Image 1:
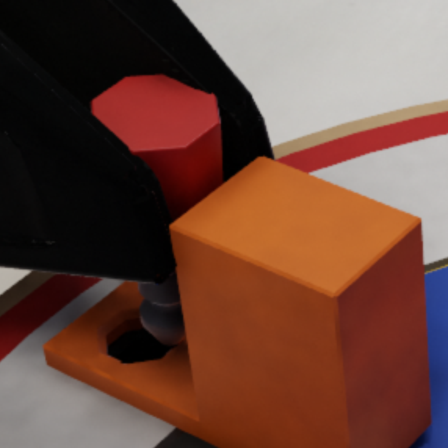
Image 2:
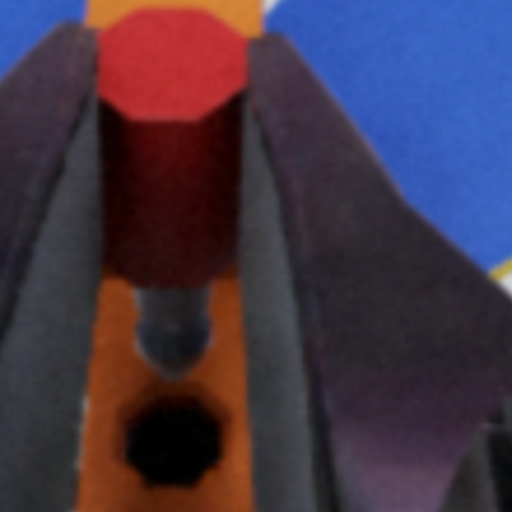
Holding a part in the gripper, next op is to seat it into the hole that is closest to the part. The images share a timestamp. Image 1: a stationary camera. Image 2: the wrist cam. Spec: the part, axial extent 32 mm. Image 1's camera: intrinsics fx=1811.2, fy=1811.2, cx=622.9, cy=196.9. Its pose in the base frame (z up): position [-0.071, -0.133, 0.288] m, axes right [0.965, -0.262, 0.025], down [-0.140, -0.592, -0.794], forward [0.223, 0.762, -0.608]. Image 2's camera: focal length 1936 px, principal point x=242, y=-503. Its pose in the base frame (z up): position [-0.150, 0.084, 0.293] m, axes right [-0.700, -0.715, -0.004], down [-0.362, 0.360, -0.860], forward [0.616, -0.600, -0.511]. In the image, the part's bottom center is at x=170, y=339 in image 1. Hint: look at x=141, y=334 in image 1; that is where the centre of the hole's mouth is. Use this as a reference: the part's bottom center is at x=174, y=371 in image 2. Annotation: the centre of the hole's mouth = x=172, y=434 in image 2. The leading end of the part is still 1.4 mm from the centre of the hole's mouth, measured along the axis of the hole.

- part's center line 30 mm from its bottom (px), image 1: x=156, y=122
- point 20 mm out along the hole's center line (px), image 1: x=114, y=189
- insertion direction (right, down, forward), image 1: [-0.02, 0.79, 0.61]
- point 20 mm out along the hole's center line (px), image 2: x=165, y=265
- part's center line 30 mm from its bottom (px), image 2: x=167, y=75
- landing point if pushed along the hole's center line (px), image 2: x=175, y=382
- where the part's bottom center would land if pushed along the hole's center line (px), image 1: x=172, y=348
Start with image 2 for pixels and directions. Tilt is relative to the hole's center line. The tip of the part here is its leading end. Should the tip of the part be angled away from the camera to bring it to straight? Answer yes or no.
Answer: yes
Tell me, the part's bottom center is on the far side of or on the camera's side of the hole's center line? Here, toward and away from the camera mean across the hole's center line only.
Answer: far side
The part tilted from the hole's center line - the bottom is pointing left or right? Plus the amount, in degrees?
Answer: left, 1 degree
